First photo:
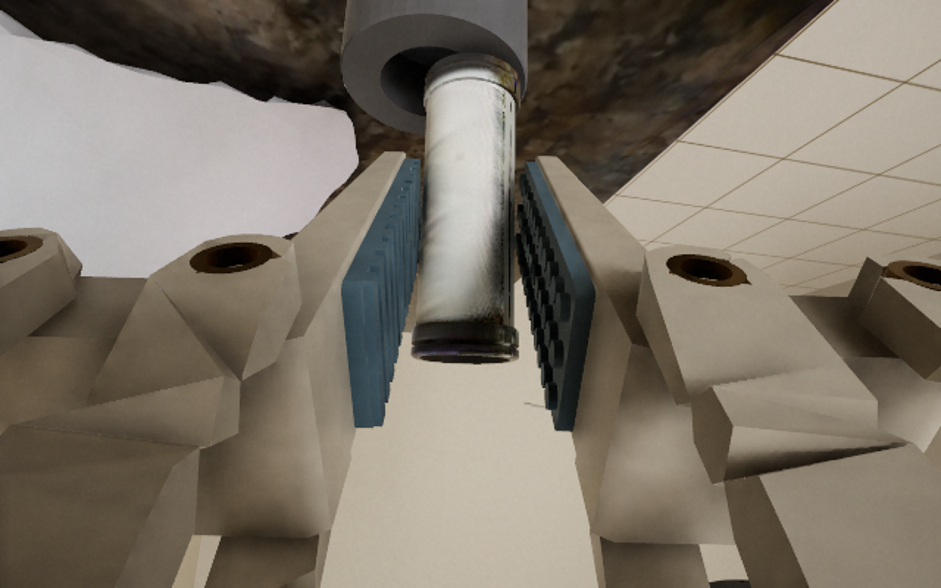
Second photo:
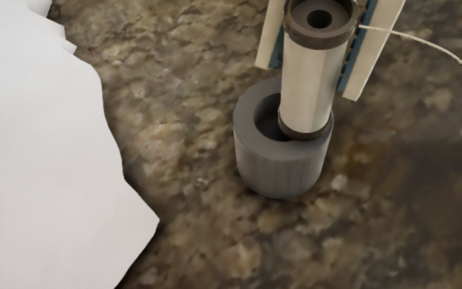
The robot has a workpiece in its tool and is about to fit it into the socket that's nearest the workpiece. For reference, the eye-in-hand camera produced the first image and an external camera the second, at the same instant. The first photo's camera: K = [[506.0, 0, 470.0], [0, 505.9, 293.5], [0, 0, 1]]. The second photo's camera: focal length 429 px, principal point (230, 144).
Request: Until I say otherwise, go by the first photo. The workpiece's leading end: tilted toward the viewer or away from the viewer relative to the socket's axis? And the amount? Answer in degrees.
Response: 2.0 degrees toward
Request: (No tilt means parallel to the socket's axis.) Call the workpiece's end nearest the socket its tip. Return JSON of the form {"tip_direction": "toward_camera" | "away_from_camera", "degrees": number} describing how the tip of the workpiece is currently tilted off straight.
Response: {"tip_direction": "toward_camera", "degrees": 2.0}
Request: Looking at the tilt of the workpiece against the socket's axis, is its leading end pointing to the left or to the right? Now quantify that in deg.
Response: 0.6 degrees left
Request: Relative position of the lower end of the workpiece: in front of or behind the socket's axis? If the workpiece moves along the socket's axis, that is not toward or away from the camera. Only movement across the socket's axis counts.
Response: in front
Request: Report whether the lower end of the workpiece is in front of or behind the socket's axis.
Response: in front
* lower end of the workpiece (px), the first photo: (472, 83)
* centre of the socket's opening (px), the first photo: (434, 86)
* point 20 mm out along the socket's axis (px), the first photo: (429, 169)
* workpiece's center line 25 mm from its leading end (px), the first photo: (469, 192)
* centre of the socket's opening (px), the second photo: (282, 116)
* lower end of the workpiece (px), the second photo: (303, 120)
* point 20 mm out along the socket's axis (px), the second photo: (285, 85)
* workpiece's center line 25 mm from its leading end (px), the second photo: (309, 82)
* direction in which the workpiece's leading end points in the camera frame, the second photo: [0.07, 0.46, 0.88]
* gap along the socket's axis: 0.3 mm
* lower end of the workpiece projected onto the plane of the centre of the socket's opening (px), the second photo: (303, 120)
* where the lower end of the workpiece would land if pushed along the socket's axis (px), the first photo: (472, 82)
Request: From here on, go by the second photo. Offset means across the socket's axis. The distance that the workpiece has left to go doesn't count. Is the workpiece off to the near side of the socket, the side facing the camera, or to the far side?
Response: near
